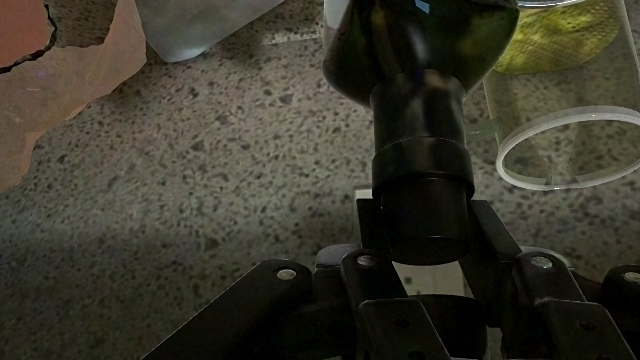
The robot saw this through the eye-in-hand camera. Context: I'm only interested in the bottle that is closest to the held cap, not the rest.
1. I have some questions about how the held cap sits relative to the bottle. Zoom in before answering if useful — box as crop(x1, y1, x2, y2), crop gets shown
crop(350, 190, 510, 350)
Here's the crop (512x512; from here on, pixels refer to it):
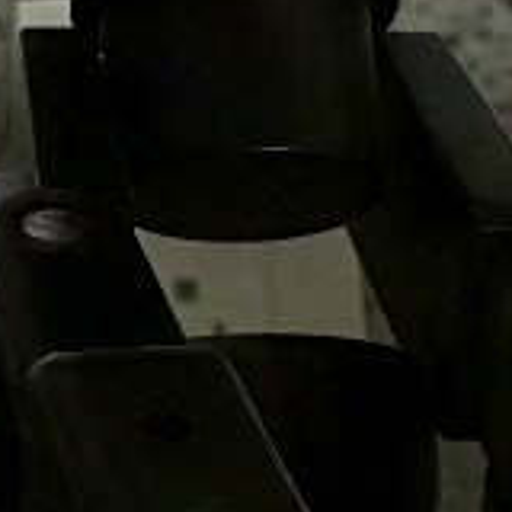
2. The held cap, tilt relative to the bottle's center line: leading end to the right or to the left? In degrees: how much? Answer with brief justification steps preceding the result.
Leading end at (250, 370)
10 mm back along its center line: (258, 488)
If it were straight, that would be at (257, 487)
The difference has a component of 0.4 px to the right
At about 11.94 px/mm, that's 0.4 / 11.94 = 0.0 mm
Its rear end leans asin(0.0 / 10) = 0° that way
Answer: 0°
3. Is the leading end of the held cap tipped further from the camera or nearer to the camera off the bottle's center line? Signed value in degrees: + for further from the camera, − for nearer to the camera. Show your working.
If it were straight, the held cap would be seen about 76° from end-on
It's seen about 78° from end-on
Its rear end leans 78 - 76 = 2° further from the camera, so its leading end points nearer to the camera
Answer: -2
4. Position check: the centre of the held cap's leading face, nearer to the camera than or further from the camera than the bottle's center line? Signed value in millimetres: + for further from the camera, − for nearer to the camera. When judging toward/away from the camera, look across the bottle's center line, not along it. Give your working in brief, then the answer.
Leading end at (250, 370), bottle at (244, 201)
Gap along the axis ≈ 13.7 mm
Pushed straight on, it lands at (241, 221)
Its miss has a component of 19.9 px further from the camera
Scale that way ≈ 3.66 px/mm
Offset = 19.9 / 3.66 = 5.4 mm
Answer: 5.4
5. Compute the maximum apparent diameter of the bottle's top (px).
284 px
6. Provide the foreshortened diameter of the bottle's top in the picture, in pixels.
94 px
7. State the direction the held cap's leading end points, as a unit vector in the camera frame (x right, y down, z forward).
[0.02, -0.90, 0.43]
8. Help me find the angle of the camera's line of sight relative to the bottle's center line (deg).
71°
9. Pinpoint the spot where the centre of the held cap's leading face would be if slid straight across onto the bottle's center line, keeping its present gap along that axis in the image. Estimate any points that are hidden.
(253, 354)
